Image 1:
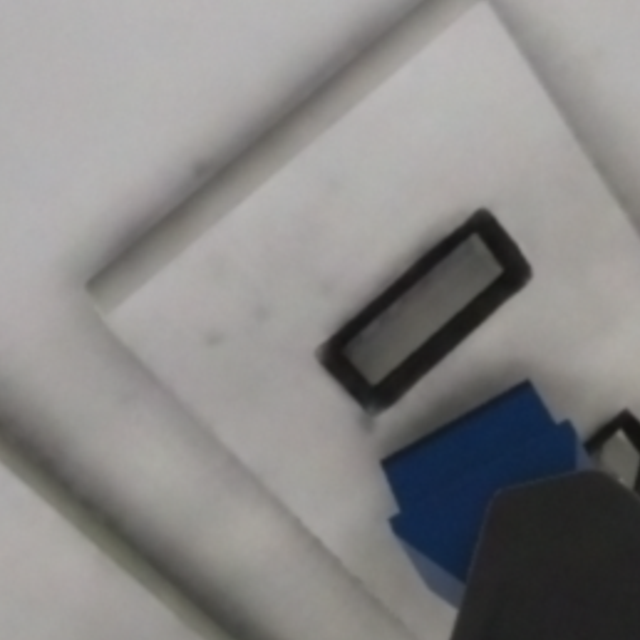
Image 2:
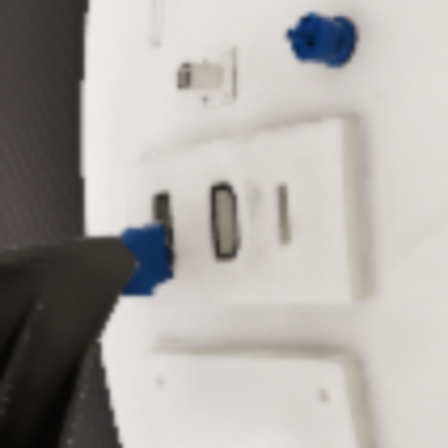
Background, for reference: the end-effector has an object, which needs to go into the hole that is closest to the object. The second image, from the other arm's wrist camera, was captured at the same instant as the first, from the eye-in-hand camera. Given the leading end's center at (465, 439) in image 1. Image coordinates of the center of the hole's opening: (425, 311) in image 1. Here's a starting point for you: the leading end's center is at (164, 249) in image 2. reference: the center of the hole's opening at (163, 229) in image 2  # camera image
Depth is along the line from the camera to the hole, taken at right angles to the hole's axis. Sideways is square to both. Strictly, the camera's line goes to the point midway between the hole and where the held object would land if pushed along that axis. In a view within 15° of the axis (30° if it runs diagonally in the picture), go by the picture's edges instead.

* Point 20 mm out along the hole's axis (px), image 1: (513, 396)
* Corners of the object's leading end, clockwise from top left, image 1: (379, 461), (528, 378), (549, 418), (402, 499)
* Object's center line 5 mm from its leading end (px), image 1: (479, 467)
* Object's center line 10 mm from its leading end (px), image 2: (142, 260)
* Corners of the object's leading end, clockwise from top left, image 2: (155, 220), (165, 222), (174, 277), (163, 275)
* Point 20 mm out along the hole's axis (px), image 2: (117, 237)
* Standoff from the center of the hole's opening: 0.75 cm
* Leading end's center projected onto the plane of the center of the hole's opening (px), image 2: (181, 245)
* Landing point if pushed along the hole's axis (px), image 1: (435, 406)
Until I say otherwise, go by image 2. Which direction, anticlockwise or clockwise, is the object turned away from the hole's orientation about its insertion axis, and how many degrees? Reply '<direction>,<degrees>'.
clockwise,8
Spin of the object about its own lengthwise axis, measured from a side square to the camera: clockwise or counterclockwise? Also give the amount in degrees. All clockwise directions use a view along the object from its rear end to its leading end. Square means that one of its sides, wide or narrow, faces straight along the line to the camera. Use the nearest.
Hard to tell from this view: probably between 26 degrees clockwise and 9 degrees counterclockwise. A closer look or another angle would help.
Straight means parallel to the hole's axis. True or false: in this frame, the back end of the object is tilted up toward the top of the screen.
False
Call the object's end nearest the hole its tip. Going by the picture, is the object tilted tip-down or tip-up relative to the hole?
tip-up
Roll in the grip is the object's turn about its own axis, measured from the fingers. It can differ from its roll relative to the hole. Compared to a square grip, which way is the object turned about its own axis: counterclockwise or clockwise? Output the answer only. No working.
Clockwise
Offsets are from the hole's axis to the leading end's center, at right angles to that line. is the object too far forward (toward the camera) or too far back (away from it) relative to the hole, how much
too far forward, 10.5 mm
